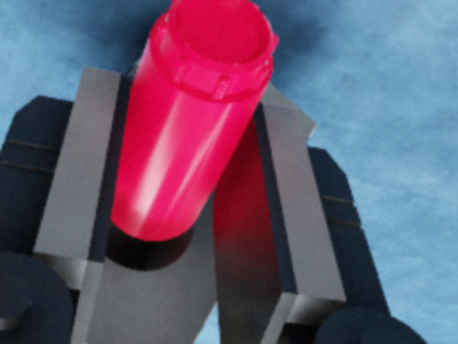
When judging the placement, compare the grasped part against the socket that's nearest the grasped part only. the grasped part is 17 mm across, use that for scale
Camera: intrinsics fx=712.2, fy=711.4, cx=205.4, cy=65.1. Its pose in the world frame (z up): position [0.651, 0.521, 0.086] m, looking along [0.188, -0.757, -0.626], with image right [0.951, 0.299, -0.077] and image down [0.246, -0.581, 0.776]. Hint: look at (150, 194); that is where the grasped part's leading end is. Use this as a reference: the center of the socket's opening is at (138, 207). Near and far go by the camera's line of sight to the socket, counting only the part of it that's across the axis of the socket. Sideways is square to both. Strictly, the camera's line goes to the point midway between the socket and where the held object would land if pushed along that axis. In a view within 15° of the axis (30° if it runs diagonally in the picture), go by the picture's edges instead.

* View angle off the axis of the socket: 33.7 deg
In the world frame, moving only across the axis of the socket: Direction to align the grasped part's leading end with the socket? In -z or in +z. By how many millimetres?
+z, 1.6 mm
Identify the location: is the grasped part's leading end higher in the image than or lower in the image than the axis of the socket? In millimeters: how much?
Higher, 0.2 mm
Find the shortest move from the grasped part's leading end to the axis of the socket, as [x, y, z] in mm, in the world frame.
[-0.8, 0.2, 1.6]
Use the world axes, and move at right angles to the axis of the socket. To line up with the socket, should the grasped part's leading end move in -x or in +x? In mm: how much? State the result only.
-x, 0.8 mm
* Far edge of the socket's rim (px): (176, 173)
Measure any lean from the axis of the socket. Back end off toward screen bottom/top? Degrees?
Toward screen top, 12.3°
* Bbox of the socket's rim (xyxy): [77, 149, 194, 271]
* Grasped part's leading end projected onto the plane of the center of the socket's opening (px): (144, 200)
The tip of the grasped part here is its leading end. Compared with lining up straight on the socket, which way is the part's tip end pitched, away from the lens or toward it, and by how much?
Away from the lens, 7.8°
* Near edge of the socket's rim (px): (95, 246)
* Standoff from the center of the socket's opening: 2.5 mm
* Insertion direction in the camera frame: [-0.49, 0.52, 0.70]
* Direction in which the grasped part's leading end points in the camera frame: [-0.26, 0.60, 0.76]
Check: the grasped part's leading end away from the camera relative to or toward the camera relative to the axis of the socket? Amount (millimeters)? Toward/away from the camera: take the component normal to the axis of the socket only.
Away, 1.8 mm
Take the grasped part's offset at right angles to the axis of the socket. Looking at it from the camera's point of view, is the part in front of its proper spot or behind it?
behind
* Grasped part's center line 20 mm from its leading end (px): (178, 130)
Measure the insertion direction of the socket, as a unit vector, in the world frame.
[-0.21, -0.98, 0.00]
